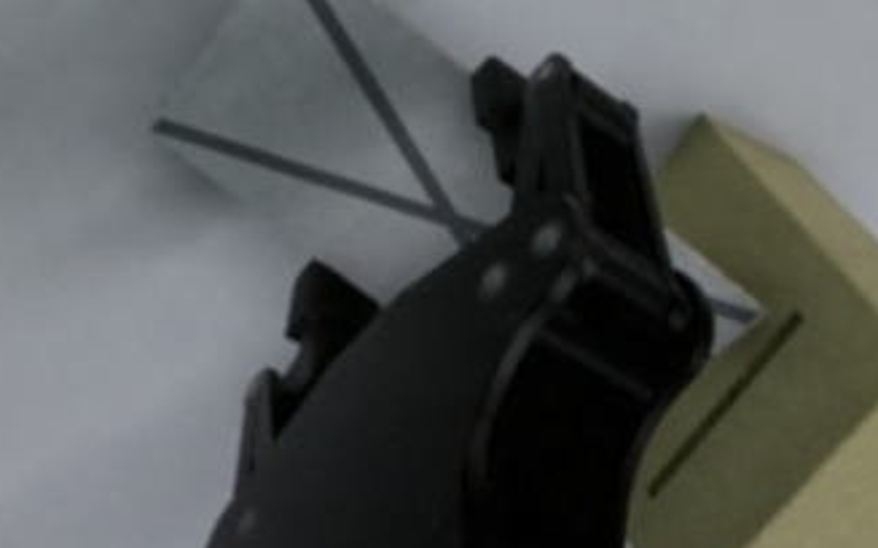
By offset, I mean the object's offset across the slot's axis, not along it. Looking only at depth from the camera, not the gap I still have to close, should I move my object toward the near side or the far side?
Toward the near side.
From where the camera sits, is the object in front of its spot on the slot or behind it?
behind
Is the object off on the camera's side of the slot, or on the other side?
the other side
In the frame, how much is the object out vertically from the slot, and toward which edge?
1.0 mm, toward the top edge
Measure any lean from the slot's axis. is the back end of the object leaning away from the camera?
yes
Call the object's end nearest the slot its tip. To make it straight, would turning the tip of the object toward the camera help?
No
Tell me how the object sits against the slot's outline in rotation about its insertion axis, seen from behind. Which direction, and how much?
Clockwise, 5 degrees
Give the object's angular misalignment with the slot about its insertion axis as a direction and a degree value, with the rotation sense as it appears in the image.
clockwise 5 deg
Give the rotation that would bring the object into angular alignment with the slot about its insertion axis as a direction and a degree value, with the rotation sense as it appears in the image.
anticlockwise 5 deg
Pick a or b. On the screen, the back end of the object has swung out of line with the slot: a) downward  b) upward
b
